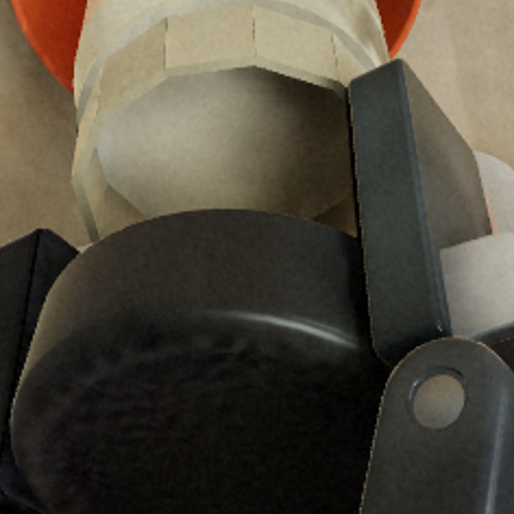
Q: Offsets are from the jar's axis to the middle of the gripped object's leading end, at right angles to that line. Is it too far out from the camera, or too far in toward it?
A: Too far out from the camera, 6.2 mm.
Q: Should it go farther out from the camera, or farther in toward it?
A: Farther in toward the camera, 6.2 mm.
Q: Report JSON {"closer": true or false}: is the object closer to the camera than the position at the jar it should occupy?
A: {"closer": false}
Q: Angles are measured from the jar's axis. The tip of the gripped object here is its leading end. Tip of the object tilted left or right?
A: Right
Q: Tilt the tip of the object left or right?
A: Left
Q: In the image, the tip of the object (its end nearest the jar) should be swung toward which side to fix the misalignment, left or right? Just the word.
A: left
